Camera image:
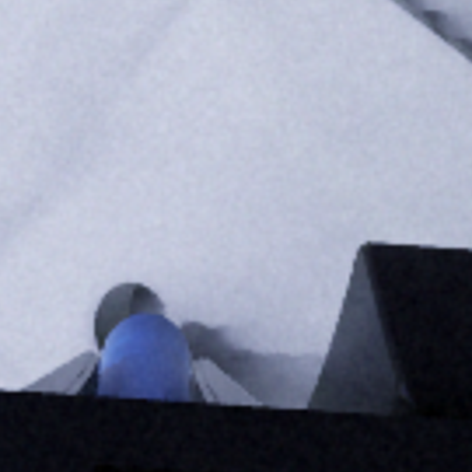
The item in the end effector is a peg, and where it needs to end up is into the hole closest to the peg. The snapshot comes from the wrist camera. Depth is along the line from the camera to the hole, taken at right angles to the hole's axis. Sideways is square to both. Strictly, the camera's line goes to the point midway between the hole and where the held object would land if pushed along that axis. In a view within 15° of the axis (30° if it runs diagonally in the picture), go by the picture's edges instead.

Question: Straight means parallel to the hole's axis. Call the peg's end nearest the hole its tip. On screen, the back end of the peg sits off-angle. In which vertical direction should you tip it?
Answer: Up
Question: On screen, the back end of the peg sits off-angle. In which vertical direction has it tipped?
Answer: Down
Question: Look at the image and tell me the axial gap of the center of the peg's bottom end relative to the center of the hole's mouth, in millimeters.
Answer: 7
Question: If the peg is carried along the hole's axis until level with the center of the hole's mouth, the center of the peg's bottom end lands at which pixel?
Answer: (164, 348)
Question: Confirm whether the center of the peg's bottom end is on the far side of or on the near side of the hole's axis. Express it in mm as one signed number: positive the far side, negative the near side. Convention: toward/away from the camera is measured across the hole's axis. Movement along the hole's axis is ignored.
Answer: -5
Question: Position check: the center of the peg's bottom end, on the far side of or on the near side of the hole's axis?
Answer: Near side
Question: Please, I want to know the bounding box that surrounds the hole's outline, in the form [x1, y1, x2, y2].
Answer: [94, 283, 171, 378]
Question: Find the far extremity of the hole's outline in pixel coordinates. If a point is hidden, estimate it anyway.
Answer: (98, 348)
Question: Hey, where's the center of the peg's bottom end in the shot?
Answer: (146, 359)
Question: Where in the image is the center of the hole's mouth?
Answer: (132, 330)
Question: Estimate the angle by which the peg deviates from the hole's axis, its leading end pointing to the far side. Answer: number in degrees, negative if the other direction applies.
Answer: 23
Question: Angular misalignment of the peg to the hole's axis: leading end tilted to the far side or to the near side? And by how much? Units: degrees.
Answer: 23° to the far side
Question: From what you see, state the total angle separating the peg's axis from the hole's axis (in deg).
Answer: 27
